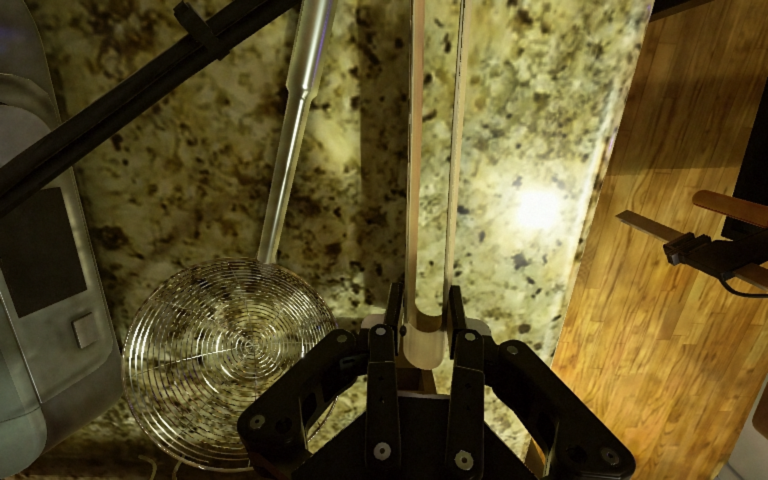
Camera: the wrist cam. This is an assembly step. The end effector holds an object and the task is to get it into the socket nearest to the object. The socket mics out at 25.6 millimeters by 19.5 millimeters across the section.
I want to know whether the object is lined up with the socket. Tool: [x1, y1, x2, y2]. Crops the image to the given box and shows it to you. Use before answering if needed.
[290, 220, 500, 430]
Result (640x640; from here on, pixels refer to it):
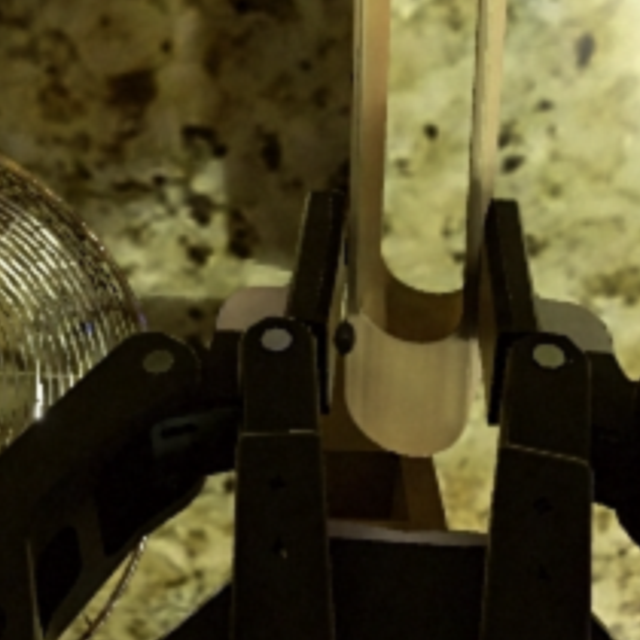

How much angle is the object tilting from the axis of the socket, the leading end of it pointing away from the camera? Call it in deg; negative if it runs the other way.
0

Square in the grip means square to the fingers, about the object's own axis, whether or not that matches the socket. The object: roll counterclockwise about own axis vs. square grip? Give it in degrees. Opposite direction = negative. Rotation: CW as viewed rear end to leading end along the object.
-12

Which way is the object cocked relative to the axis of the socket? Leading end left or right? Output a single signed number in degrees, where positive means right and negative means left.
+4

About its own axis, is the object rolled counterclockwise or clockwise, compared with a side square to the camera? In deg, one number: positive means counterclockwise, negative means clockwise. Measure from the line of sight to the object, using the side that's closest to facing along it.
-11

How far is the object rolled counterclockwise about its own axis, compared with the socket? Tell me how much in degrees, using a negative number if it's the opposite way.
-20

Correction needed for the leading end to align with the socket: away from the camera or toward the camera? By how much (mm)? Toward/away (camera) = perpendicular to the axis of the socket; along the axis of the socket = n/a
4.6 mm toward

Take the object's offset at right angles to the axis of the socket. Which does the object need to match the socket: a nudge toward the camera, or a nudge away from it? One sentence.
It needs a nudge toward the camera.

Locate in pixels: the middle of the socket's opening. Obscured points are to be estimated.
[342, 483]

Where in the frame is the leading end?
[412, 426]

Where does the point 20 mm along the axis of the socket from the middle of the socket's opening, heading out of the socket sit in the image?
[350, 404]

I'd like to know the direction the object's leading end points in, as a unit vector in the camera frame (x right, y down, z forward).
[0.00, 0.94, 0.34]

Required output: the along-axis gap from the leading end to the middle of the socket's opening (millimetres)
13.3

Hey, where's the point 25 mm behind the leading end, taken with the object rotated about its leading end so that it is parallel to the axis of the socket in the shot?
[425, 323]

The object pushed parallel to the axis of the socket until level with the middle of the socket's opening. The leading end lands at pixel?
[406, 477]
